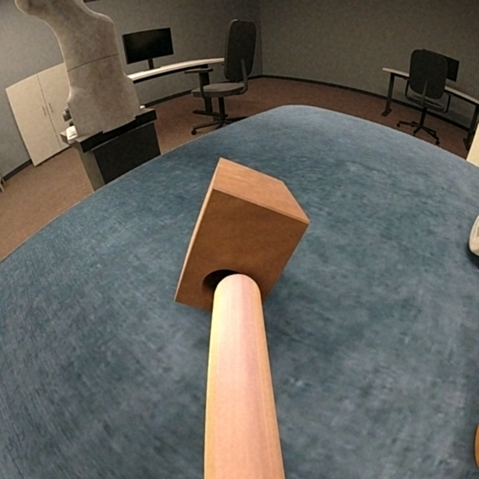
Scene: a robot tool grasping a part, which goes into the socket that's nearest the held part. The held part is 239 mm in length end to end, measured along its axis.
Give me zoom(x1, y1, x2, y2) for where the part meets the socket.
zoom(120, 200, 360, 440)
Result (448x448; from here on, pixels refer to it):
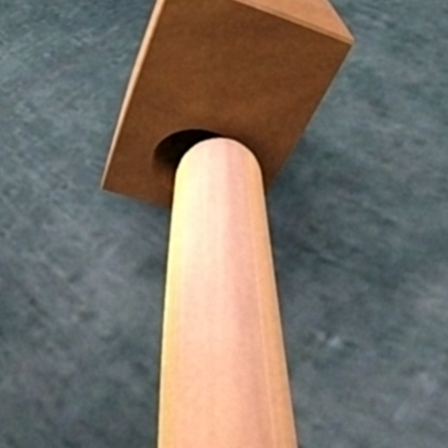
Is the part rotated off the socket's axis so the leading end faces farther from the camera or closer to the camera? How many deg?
1.4° farther
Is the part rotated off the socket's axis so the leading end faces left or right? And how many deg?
0.7° left
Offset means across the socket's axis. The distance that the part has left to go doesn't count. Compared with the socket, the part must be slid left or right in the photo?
Left
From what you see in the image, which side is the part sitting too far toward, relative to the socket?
The right
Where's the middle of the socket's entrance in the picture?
[197, 165]
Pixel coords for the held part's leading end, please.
[218, 161]
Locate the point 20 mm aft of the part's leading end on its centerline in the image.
[222, 241]
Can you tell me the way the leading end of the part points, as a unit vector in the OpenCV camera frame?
[-0.04, -0.46, 0.89]
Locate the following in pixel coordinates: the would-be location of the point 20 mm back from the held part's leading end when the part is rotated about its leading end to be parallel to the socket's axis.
[220, 243]
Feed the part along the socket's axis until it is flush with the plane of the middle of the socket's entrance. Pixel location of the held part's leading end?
[217, 156]
